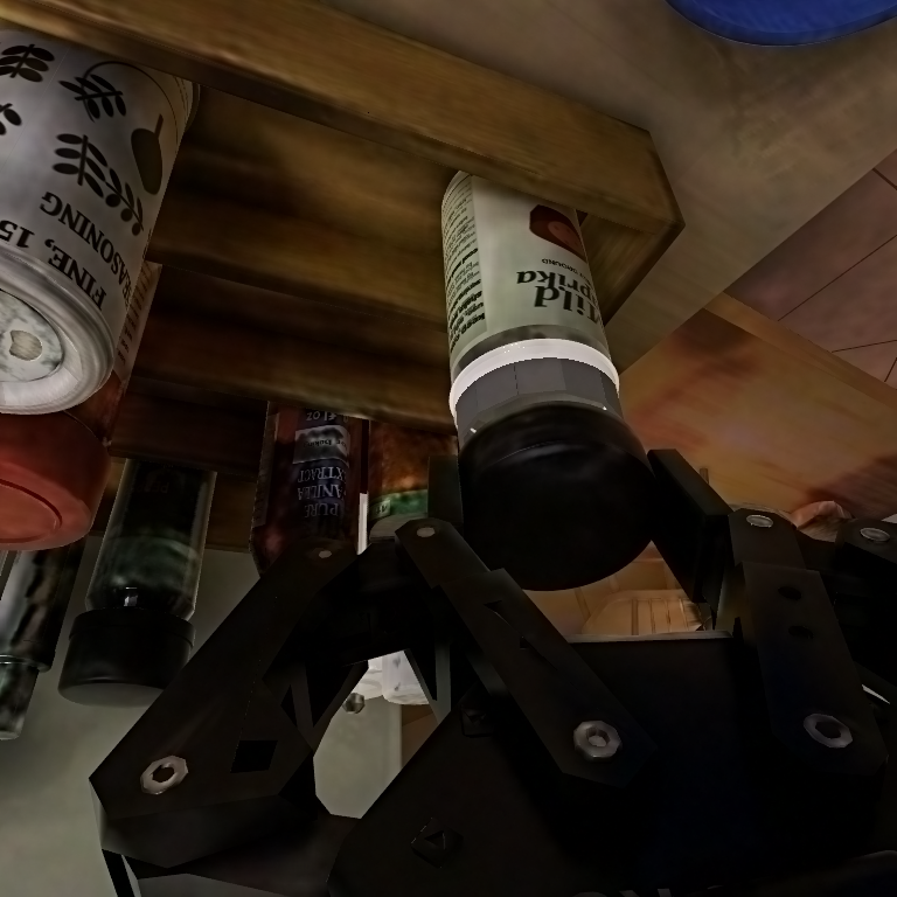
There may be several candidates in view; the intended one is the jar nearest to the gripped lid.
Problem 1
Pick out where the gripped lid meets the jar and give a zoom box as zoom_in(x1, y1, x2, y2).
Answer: zoom_in(380, 290, 720, 630)
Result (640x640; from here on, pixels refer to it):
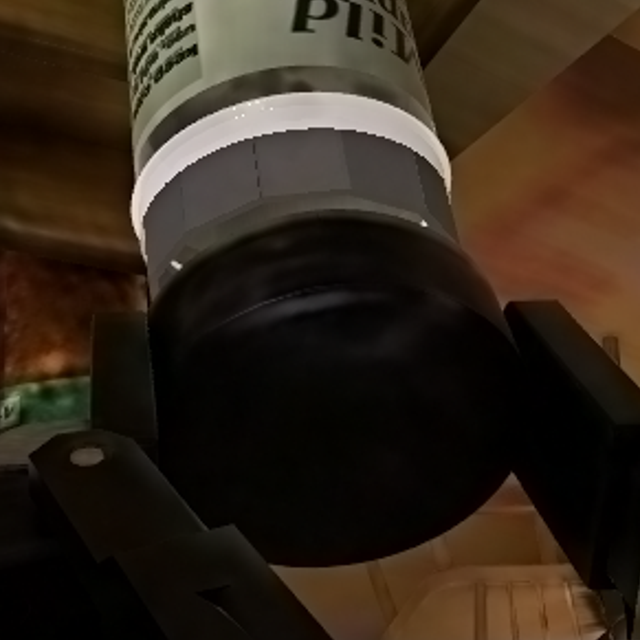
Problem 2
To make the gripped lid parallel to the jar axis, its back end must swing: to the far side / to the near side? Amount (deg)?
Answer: far side, 18.2°
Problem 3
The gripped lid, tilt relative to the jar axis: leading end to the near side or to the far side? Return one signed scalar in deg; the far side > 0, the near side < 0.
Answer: 18.2
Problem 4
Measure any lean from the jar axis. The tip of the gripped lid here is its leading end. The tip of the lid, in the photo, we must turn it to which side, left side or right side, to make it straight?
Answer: right
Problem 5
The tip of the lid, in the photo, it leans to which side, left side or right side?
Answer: left
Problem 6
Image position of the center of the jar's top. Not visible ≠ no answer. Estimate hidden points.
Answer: (302, 287)
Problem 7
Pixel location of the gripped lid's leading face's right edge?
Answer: (503, 328)
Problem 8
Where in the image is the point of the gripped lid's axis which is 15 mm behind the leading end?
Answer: (334, 436)
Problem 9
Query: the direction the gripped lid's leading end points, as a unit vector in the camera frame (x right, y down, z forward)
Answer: [-0.04, -0.61, 0.79]
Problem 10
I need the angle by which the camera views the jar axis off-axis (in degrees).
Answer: 56.3°
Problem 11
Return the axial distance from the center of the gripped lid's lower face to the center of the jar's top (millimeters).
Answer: 12.6 mm
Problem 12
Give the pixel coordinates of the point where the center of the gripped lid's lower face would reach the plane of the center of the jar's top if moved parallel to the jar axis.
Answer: (305, 286)
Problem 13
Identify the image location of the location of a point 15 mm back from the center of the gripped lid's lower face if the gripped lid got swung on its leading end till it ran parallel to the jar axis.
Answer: (331, 458)
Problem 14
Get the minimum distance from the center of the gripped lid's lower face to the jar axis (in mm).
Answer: 0.4 mm
